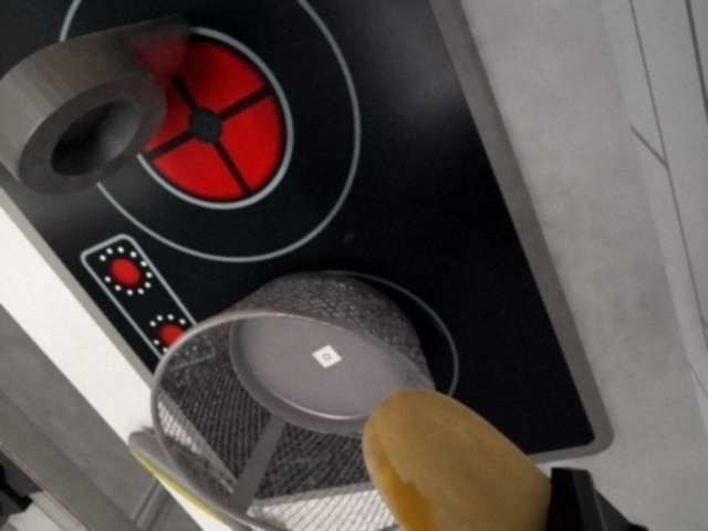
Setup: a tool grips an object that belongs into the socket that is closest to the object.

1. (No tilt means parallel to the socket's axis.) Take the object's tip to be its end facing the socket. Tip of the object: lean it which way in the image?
Right
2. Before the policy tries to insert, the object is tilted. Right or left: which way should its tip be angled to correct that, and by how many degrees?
Right, 5 degrees
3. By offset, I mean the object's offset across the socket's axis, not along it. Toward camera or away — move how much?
11.6 mm away from the camera.
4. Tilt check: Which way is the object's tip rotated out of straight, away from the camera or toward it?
The tip is rotated 2° toward the camera.
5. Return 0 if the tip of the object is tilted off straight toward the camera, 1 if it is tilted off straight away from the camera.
0
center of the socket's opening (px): [98, 139]
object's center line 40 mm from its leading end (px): [491, 515]
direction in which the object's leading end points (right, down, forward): [-0.72, -0.69, 0.00]
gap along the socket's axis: 0.1057 m
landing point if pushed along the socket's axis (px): [109, 102]
